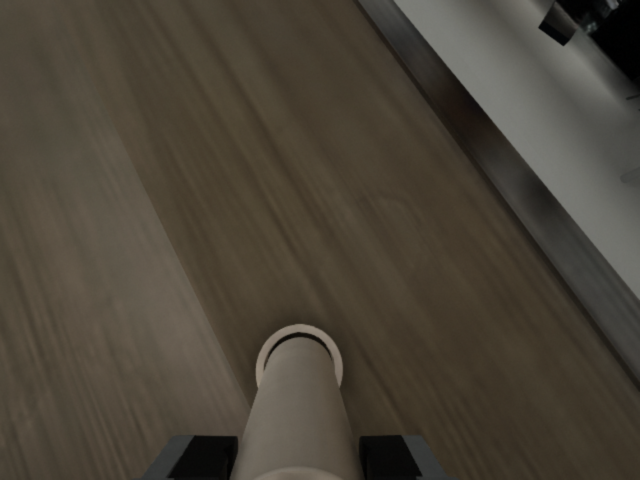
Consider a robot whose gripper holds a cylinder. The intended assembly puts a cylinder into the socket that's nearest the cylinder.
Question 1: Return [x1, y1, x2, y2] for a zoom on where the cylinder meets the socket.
[220, 230, 470, 480]
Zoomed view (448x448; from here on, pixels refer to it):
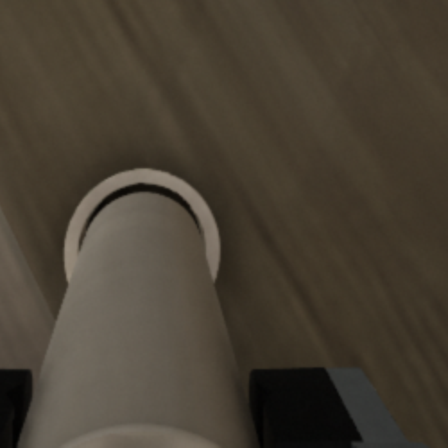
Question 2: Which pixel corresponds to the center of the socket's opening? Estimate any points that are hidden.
(142,250)
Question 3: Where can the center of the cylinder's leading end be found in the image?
(142,252)
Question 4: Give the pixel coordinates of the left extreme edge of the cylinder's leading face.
(81,252)
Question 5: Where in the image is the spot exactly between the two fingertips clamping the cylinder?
(141,415)
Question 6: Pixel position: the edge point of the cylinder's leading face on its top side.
(143,190)
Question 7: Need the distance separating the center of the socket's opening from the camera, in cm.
16.1 cm
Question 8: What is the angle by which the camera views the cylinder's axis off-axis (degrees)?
20 deg
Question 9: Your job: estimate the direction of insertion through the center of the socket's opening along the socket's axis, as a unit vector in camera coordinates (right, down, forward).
[-0.06, 0.26, 0.97]
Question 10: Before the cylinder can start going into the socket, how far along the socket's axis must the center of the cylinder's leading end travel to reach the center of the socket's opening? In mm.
Can't tell exactly when looking along the axis: probably 0 to 12 mm. A look from the side would settle it.
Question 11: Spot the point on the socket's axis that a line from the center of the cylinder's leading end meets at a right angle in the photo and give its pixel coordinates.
(142,254)
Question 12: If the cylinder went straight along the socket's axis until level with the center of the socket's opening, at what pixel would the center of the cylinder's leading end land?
(142,248)
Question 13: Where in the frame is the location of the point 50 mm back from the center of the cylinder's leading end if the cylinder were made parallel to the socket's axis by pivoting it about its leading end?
(141,293)
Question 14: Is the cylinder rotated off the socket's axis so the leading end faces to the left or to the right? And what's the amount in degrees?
0 deg
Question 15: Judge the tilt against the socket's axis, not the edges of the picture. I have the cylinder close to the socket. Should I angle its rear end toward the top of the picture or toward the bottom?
Top
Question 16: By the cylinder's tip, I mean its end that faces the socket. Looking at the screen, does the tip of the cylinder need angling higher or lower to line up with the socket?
Lower
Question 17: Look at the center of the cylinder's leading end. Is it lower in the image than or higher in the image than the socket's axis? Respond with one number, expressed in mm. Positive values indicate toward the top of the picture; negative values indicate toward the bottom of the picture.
+0.4
